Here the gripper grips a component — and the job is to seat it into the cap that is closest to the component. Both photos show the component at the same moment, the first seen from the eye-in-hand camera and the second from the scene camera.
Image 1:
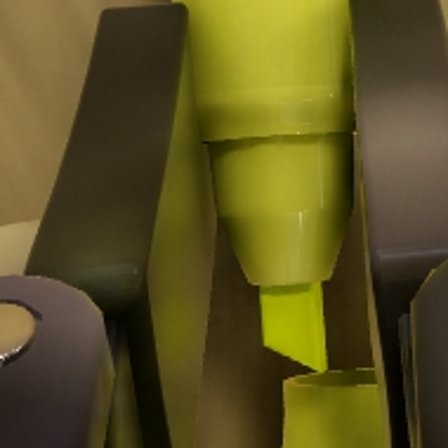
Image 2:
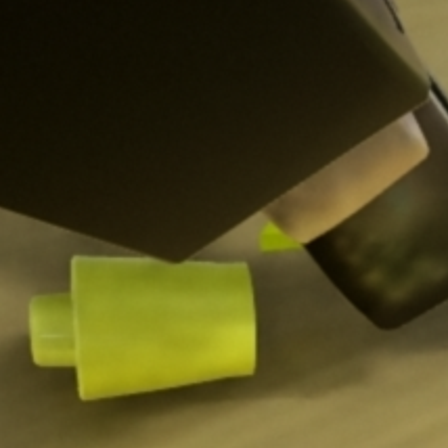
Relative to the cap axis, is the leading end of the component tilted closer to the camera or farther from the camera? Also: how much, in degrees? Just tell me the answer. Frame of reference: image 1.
farther, 3°
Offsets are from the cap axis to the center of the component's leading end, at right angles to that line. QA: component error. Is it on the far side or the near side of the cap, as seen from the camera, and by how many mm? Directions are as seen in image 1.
Near side, 10 mm
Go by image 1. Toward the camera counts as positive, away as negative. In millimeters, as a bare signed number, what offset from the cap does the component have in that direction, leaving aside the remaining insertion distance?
10
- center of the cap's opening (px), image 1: (364, 376)
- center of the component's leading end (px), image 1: (307, 371)
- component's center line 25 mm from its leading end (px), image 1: (287, 73)
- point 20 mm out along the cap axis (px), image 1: (351, 156)
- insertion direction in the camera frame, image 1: [0.06, 0.99, -0.13]
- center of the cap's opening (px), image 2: (248, 318)
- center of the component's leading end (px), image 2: (259, 237)
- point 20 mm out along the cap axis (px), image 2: (396, 310)
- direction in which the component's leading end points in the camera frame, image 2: [-0.99, 0.10, -0.10]
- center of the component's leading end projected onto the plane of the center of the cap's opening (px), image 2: (246, 238)
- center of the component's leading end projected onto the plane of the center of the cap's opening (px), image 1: (308, 392)
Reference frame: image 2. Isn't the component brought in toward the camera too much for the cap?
Yes
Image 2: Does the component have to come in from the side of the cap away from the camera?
No
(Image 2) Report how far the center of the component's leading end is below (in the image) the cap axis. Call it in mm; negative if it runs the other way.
-10
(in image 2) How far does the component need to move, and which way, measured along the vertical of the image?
10 mm toward the bottom
